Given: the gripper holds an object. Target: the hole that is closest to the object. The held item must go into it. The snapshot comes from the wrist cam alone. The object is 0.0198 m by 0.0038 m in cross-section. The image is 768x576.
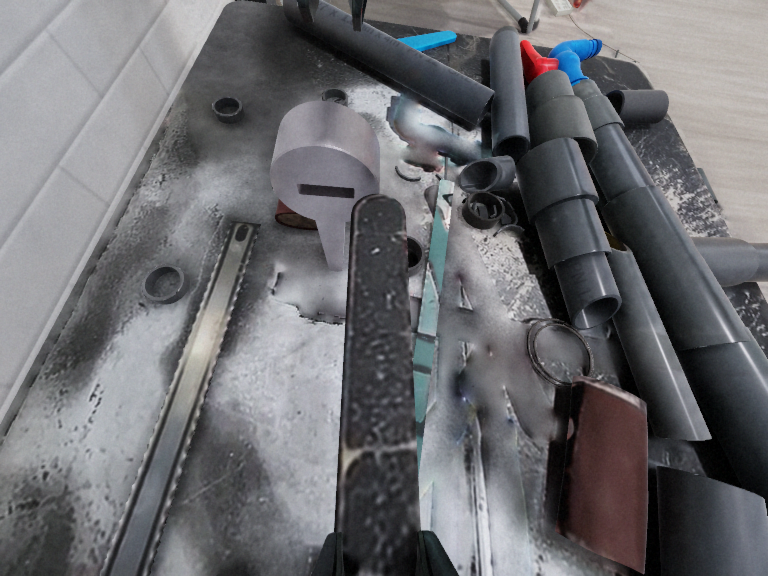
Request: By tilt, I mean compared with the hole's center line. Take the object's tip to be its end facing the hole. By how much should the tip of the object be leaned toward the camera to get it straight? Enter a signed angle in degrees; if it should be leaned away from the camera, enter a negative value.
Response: 2°

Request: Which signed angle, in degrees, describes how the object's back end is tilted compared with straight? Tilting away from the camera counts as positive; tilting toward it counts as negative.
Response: -2°

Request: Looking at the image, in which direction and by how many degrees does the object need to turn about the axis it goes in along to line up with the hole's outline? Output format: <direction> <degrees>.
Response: clockwise 3

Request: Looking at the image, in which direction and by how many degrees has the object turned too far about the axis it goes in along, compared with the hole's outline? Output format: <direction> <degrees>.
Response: counterclockwise 3

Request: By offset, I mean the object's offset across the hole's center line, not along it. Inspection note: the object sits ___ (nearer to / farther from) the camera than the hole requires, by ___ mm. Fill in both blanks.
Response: Nearer to, 4.7 mm

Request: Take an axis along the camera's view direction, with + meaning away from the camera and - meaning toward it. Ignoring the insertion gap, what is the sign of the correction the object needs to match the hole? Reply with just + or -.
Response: +

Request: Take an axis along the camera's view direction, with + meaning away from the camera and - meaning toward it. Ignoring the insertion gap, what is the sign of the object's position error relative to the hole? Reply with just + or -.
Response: -

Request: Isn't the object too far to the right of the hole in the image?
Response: Yes

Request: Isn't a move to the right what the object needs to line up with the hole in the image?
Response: No
